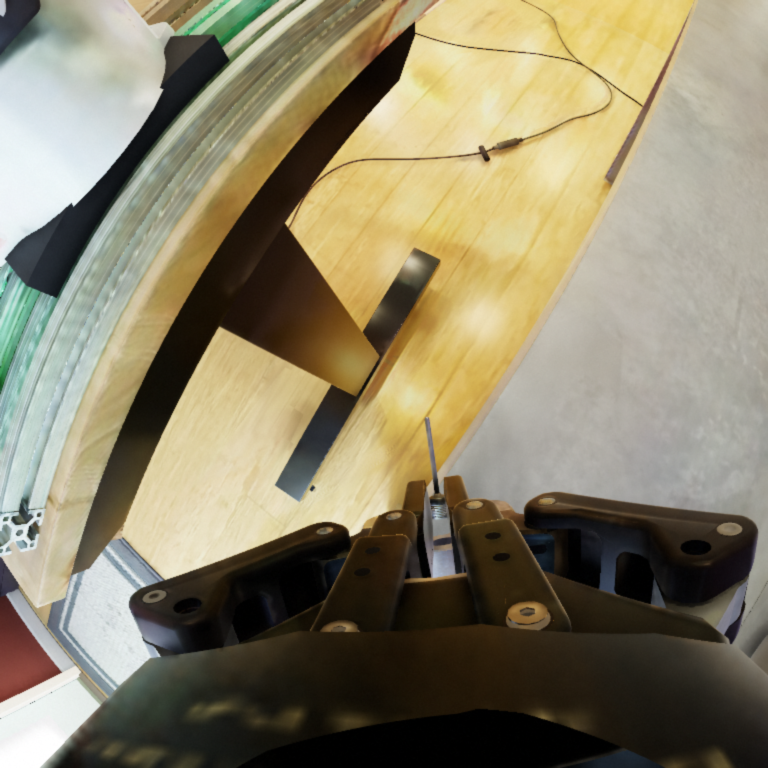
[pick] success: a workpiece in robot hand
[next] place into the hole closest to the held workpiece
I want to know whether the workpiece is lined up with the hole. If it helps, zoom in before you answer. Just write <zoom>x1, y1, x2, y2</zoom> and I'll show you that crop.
<zoom>360, 410, 530, 580</zoom>
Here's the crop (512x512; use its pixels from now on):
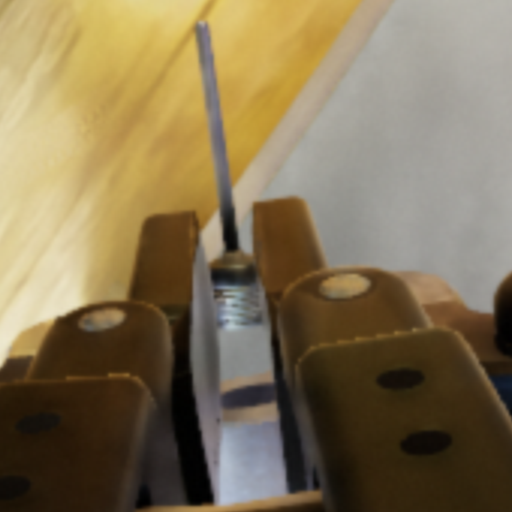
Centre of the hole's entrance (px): (252, 395)
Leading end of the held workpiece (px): (241, 322)
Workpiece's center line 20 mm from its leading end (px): (221, 167)
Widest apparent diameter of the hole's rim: 85 px
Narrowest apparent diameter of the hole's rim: 22 px
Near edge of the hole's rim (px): (254, 406)
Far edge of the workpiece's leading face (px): (240, 315)
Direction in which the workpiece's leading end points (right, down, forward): [0.14, 0.98, -0.11]
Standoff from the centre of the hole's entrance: 11.1 mm
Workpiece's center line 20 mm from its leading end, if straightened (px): (216, 167)
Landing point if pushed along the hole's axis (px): (254, 406)
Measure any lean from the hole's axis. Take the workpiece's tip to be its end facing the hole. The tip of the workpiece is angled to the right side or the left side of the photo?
It is angled to the left side.
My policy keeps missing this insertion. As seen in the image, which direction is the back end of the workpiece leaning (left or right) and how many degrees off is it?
Right, 2 degrees
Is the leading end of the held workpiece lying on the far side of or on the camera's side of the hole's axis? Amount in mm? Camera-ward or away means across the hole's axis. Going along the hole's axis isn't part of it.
5.4 mm to the camera's side
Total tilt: 3°
